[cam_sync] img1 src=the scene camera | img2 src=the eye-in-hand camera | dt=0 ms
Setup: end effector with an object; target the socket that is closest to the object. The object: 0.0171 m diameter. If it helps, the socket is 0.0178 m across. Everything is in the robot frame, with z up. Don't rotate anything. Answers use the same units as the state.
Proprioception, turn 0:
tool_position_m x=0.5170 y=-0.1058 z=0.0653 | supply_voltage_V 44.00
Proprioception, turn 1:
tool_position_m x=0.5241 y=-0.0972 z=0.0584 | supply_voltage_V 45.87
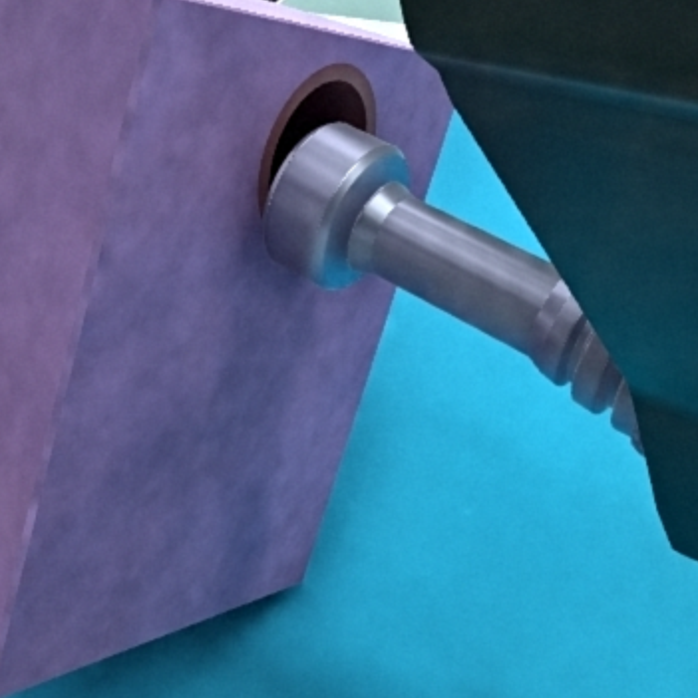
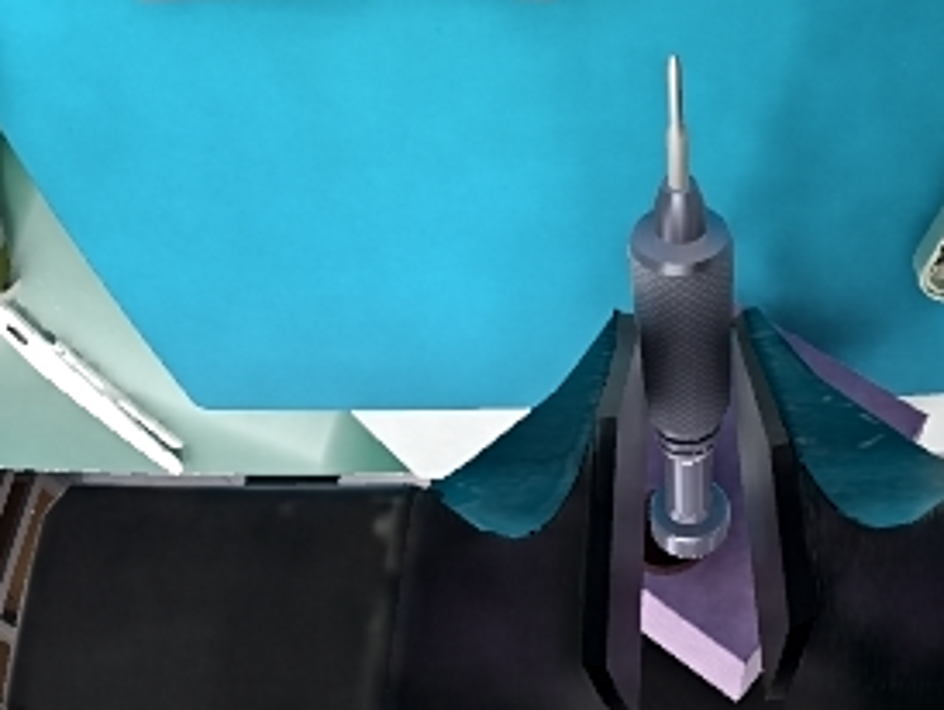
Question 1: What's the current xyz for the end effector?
x=0.5241 y=-0.0972 z=0.0584
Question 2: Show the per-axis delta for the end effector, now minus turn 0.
x=0.0071 y=0.0086 z=-0.0069
